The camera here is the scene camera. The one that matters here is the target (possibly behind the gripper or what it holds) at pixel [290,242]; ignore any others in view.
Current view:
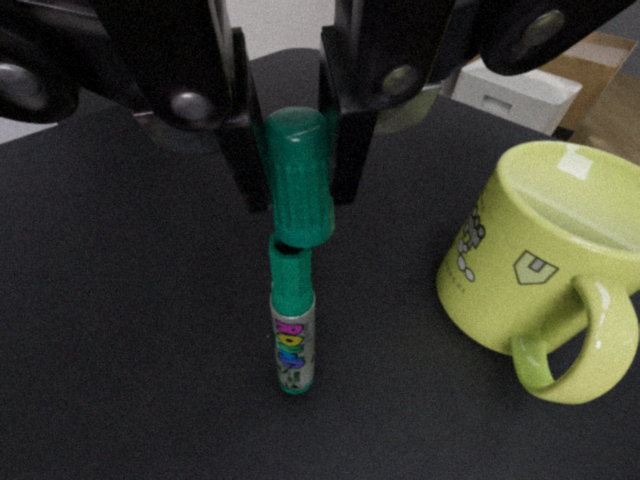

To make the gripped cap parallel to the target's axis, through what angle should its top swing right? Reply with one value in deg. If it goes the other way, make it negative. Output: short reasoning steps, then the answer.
Bottom at (305, 226)
30 mm back along its center line: (296, 129)
If it were straight, that would be at (306, 133)
The difference has a component of 9.7 px left
At about 4.5 px/mm, that's 9.7 / 4.5 = 2.2 mm
Its top leans asin(2.2 / 30) = 4° that way, so its bottom points right
Answer: +4
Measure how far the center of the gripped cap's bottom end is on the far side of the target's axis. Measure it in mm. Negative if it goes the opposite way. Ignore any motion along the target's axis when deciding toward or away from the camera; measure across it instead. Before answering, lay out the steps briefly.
Bottom at (305, 226), target at (290, 242)
Gap along the axis ≈ 3.3 mm
Pushed straight on, it lands at (305, 234)
Its miss has a component of 7.4 px away from the camera
Scale that way ≈ 2.55 px/mm
Offset = 7.4 / 2.55 = 2.9 mm
Answer: +2.9
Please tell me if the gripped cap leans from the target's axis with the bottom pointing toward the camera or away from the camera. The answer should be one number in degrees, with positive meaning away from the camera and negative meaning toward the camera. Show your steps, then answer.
If it were straight, the gripped cap would be seen about 43° from end-on
It's seen about 47° from end-on
Its top leans 47 - 43 = 4° away from the camera, so its bottom points toward the camera
Answer: -4
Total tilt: 6°
